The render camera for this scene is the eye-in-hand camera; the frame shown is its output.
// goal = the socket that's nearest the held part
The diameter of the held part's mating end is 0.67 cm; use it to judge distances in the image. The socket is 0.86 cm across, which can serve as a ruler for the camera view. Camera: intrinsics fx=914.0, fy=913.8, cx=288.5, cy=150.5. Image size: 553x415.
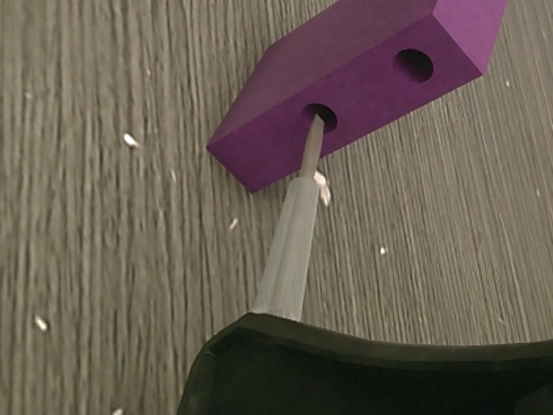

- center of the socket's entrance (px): [319, 118]
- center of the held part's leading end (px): [319, 118]
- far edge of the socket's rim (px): [313, 131]
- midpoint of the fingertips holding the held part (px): [303, 342]
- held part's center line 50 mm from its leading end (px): [282, 286]
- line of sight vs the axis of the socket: 42.3°
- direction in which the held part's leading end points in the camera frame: [0.16, -0.63, 0.76]
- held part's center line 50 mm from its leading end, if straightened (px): [236, 283]
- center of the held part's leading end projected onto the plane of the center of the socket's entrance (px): [322, 112]
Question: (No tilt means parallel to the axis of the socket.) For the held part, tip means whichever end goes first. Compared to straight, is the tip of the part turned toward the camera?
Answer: No
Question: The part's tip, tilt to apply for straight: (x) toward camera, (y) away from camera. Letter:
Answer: x
